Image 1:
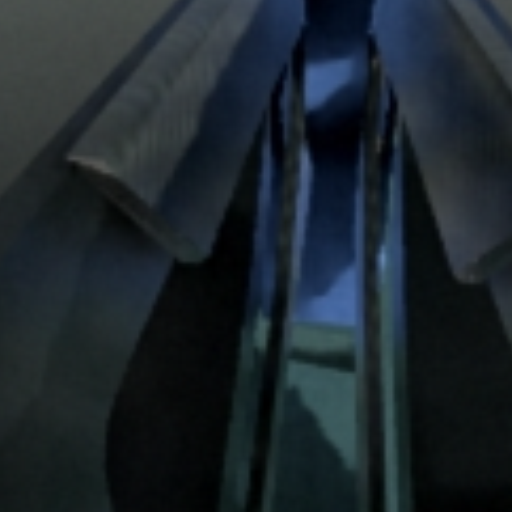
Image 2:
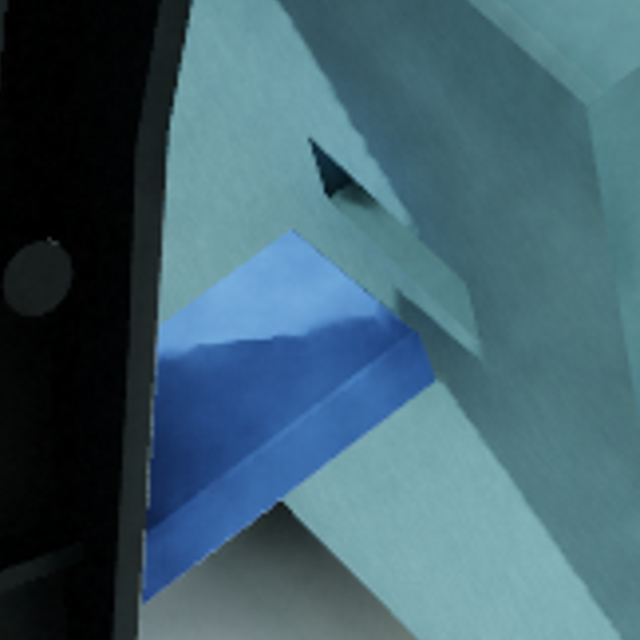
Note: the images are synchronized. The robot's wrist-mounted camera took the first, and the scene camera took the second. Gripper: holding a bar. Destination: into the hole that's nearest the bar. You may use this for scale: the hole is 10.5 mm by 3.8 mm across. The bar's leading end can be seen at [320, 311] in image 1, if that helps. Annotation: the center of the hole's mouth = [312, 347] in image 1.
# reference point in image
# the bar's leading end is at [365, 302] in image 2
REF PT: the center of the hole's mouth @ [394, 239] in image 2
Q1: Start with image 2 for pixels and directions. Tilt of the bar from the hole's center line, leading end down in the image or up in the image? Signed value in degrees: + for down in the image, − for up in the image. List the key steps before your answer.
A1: Leading end at [365, 302]
10 mm back along its center line: [178, 441]
If it were straight, that would be at [178, 442]
The difference has a component of 1.0 px up in the image
At about 25.28 px/mm, that's 1.0 / 25.28 = 0.0 mm
Its rear end leans asin(0.0 / 10) = 0° that way
Final answer: 0
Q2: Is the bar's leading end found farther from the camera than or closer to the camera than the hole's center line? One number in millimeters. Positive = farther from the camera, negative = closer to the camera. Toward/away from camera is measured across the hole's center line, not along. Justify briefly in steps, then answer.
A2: Image 2: leading end at [365, 302], hole at [394, 239]
Image 1: leading end at [320, 311], hole at [312, 347]
Let g be the gap along the axis, d the offset away from image 2's camera, and s the offset downward in image 2
s ≈ 1.4 mm
In image 2 it looks 2.5 mm out along the axis: 0.96 g + 0.29 d = 2.5
In image 1 it looks 0.4 mm across the axis (right is positive): 0.73 d - 0.69 s = 0.4
Solving: g = 2.0 mm, d = 1.9 mm
Final answer: 1.9
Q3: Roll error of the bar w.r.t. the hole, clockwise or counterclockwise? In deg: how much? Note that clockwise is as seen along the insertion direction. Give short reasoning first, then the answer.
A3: Across its leading end, its midline runs from [355, 276] to [375, 329]
Matched to the hole, that would run from [359, 279] to [371, 325]
So it's rolled about 11° counterclockwise
Final answer: counterclockwise, 11°
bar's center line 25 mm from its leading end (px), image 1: [333, 67]
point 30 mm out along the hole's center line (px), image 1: [332, 46]
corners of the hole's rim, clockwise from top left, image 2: [307, 134], [466, 283], [480, 343], [326, 197]
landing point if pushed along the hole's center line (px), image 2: [403, 274]
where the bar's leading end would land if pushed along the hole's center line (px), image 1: [319, 327]
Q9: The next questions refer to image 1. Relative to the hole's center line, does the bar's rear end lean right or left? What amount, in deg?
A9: left, 1°
